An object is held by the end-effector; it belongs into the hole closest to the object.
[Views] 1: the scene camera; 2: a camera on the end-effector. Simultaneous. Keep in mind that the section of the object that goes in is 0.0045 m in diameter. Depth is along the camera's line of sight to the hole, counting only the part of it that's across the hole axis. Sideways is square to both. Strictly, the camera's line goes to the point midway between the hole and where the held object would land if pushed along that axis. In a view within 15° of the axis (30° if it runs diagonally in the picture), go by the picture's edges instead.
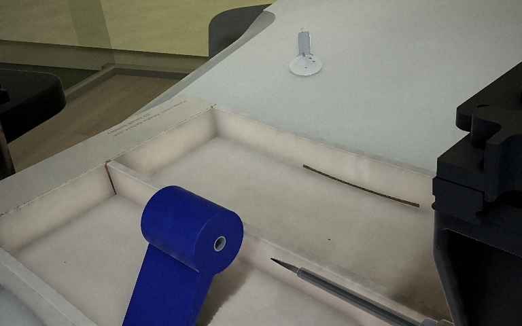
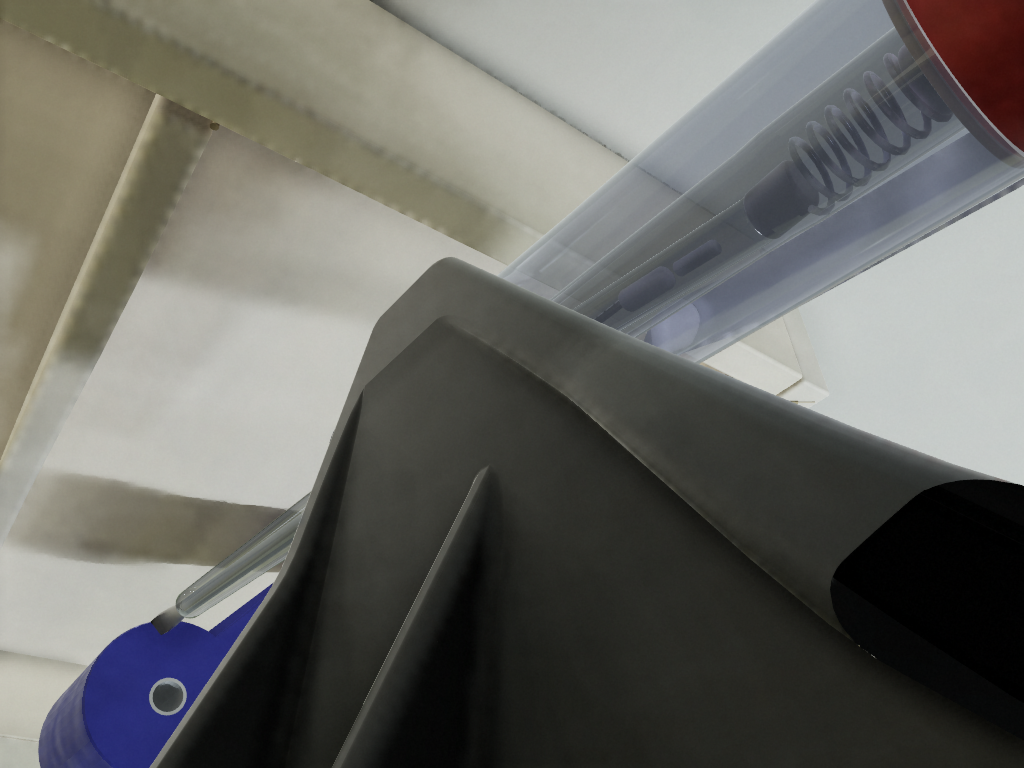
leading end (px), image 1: [272, 258]
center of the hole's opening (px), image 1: [219, 243]
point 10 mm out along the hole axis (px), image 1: [237, 253]
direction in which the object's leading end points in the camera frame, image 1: [-0.70, -0.24, 0.68]
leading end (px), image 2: [157, 627]
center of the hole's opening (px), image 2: [168, 696]
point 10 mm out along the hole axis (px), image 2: [186, 681]
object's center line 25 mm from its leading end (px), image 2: [216, 585]
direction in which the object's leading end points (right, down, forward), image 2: [-0.61, 0.43, 0.67]
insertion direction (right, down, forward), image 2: [-0.58, 0.49, 0.65]
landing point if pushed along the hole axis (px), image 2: [121, 662]
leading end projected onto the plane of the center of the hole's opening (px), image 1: [236, 240]
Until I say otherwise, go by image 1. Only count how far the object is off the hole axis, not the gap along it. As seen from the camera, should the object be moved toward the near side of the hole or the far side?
near
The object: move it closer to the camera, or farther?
Closer
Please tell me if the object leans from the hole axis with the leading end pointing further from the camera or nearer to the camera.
further
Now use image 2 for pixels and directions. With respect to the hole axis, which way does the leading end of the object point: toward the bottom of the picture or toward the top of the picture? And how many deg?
4° up
